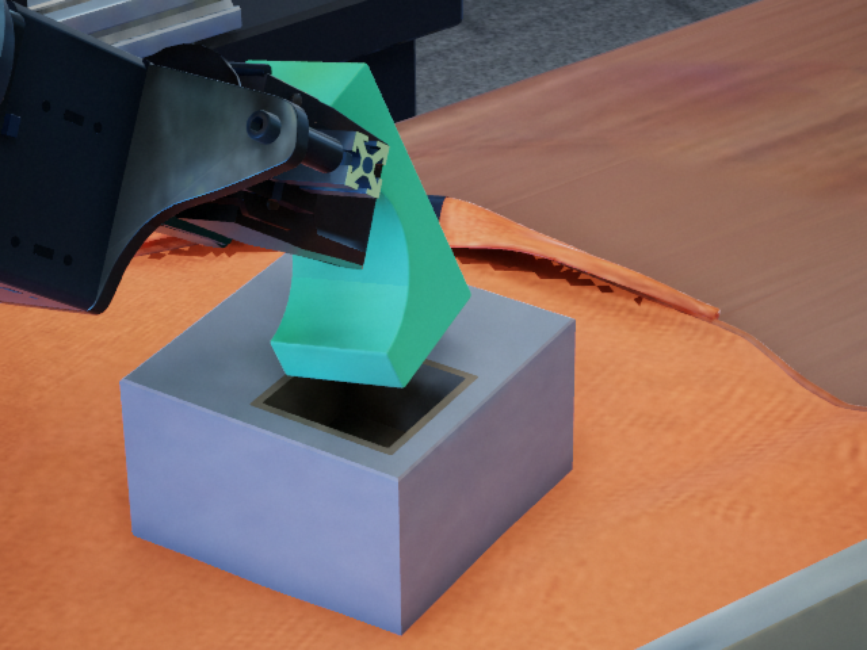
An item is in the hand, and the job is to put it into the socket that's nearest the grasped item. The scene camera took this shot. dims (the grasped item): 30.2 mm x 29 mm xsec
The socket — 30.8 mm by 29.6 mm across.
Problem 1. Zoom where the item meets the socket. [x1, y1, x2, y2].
[250, 100, 650, 500]
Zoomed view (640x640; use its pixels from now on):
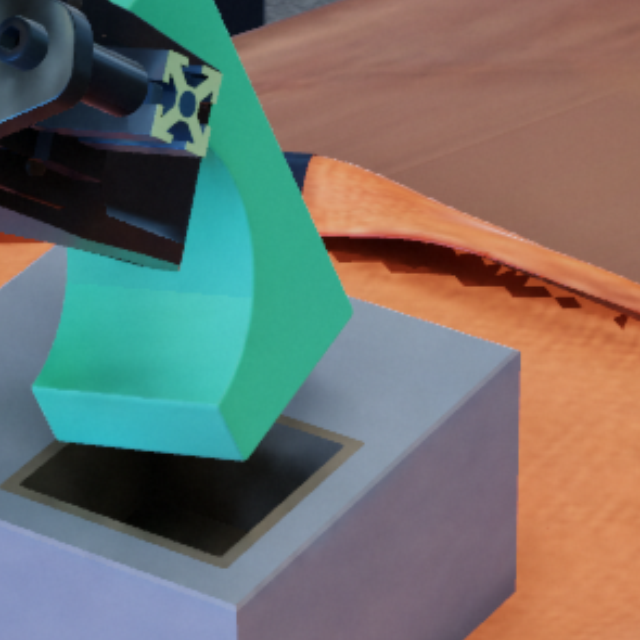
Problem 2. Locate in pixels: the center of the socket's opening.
[182, 465]
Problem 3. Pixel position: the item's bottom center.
[207, 378]
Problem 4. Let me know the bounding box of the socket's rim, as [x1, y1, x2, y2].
[17, 378, 345, 557]
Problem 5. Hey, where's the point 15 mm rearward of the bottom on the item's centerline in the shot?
[164, 290]
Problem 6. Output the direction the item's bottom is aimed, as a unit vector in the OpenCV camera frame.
[0.35, 0.75, 0.56]
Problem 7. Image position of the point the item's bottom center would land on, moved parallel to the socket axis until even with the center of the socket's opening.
[208, 443]
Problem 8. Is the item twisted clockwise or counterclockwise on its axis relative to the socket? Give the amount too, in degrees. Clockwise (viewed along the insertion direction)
0 deg
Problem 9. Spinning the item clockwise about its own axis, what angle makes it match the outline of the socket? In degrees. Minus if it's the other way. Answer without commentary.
0
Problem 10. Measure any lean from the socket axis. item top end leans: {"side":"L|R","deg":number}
{"side":"L","deg":20}
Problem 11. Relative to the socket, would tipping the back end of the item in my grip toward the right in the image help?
Yes
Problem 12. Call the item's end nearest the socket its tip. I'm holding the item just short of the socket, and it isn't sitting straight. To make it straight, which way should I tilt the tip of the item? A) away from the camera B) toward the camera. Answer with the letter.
B
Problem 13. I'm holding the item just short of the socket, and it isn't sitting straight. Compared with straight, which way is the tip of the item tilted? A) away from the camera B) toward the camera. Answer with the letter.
A
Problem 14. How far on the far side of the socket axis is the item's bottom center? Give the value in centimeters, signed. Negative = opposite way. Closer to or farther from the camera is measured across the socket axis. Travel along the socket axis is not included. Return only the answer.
0.5
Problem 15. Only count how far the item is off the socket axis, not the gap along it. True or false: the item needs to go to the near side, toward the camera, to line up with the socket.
True
